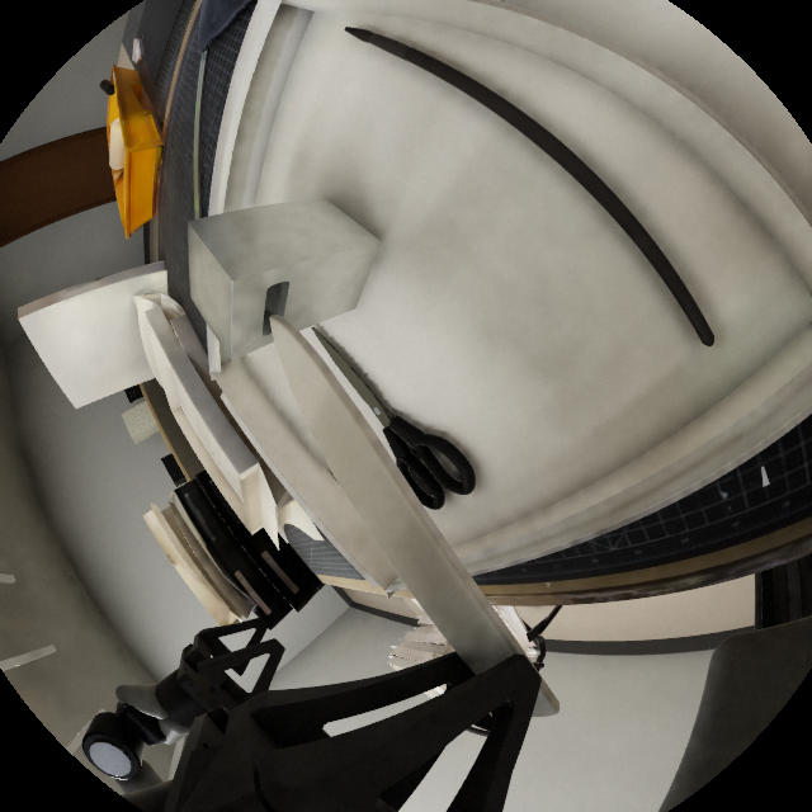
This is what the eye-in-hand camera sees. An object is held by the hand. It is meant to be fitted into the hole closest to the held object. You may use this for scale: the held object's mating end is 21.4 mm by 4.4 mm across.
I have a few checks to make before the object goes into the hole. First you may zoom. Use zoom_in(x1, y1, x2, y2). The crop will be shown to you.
zoom_in(170, 230, 450, 510)
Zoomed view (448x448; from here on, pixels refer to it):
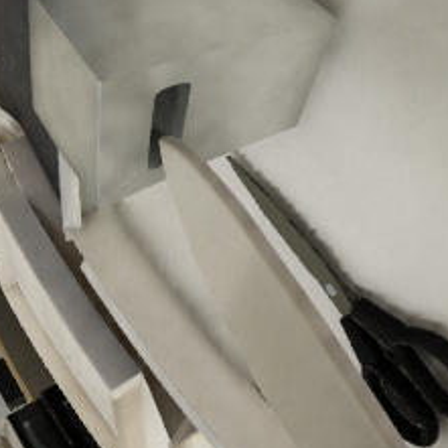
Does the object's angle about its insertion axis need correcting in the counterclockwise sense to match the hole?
Yes.
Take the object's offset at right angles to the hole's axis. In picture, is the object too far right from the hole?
No
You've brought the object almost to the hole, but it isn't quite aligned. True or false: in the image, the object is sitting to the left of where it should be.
True
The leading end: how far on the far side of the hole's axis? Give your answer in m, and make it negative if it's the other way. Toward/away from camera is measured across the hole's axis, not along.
-0.0020
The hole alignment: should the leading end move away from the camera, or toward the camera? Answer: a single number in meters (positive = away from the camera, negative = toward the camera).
0.0020
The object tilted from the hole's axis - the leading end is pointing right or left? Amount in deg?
10° right
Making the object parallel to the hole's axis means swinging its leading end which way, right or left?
Left
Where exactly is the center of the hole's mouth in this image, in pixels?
(167, 128)
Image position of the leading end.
(165, 136)
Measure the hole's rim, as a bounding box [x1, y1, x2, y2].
[147, 82, 190, 169]
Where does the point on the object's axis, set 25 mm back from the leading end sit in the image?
(207, 216)
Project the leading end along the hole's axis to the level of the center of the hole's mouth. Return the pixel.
(158, 129)
